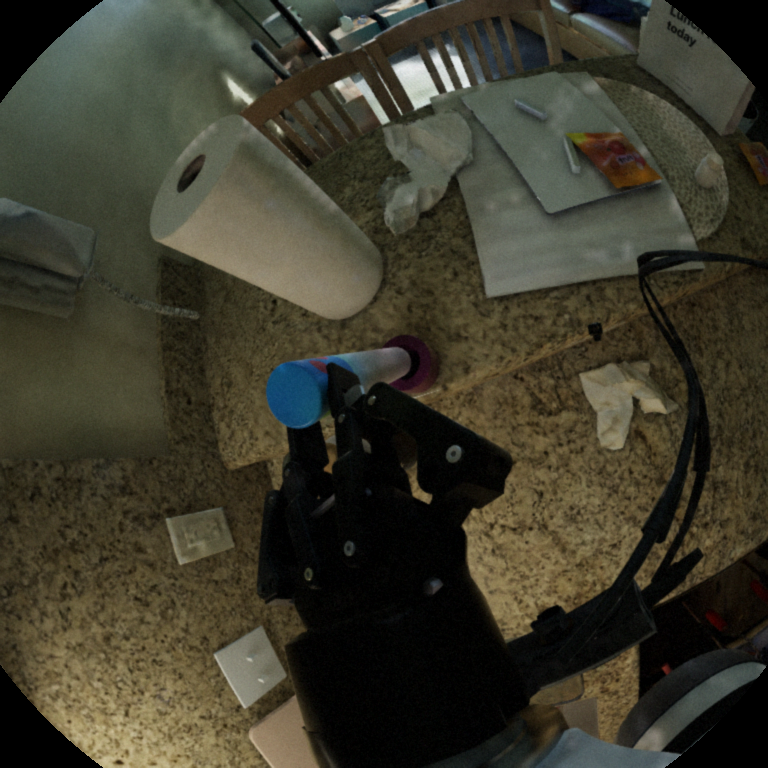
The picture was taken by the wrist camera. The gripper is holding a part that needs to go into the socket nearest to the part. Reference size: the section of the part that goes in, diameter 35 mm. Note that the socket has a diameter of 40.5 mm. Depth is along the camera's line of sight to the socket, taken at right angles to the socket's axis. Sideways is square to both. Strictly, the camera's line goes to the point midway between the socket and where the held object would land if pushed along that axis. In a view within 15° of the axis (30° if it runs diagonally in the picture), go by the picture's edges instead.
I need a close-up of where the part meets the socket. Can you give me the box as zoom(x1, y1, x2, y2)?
zoom(330, 290, 440, 400)
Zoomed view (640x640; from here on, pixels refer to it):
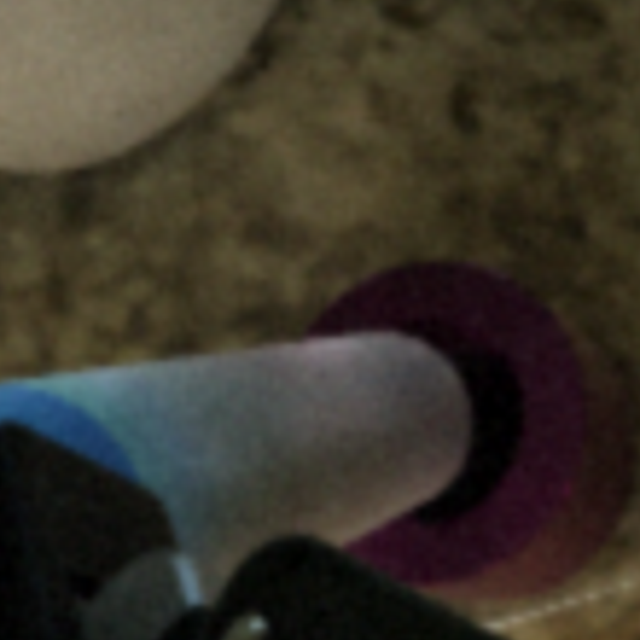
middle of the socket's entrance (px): [424, 420]
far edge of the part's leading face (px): [306, 388]
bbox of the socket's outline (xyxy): [330, 318, 523, 524]
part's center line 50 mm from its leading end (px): [313, 448]
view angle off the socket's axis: 22°
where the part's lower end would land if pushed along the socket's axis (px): [395, 425]
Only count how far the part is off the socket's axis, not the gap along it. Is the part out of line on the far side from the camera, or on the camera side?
On the far side from the camera, 5.2 mm.
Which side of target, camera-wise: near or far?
Far.
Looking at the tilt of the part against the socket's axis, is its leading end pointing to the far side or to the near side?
far side
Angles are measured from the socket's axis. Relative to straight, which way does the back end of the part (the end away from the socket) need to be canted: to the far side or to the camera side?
Far side
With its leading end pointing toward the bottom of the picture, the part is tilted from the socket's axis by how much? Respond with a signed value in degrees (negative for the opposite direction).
-10
